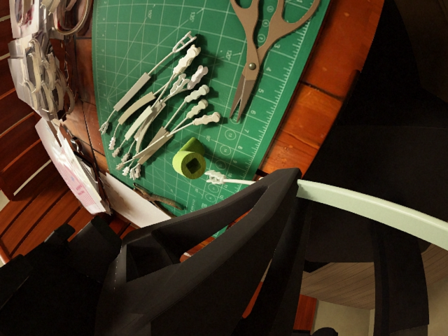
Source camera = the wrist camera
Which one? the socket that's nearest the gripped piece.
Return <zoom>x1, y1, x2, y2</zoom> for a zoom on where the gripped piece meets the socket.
<zoom>160, 120, 260, 220</zoom>
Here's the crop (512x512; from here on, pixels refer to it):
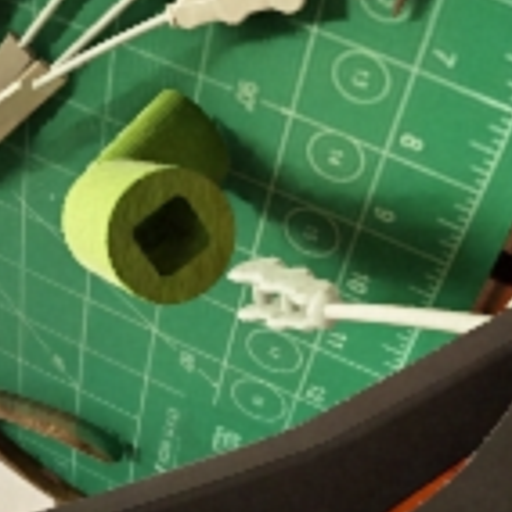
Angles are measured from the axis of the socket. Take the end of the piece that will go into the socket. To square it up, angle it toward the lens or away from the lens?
Toward the lens
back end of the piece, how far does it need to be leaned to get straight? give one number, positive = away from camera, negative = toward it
+2°
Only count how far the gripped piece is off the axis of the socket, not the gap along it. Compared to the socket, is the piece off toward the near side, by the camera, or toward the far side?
Toward the far side, 8.7 mm.
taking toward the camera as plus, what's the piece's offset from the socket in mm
-8.7 mm
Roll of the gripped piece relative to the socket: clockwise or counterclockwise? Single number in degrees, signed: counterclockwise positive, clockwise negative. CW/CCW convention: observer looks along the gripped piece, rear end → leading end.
-22
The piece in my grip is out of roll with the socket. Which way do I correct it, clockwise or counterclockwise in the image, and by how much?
Counterclockwise, by 22°.
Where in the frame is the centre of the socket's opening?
(172, 236)
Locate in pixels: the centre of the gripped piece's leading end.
(252, 286)
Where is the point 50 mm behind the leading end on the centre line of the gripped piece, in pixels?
(388, 342)
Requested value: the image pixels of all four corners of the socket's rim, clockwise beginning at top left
(128, 231), (181, 190), (215, 241), (164, 282)
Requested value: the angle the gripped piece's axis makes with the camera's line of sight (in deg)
24 degrees
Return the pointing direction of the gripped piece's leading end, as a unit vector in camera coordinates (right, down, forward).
[-0.45, -0.12, 0.89]
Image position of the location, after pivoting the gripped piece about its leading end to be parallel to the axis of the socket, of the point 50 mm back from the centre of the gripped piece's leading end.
(398, 343)
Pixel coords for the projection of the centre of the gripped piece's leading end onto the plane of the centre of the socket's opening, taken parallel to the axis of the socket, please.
(202, 267)
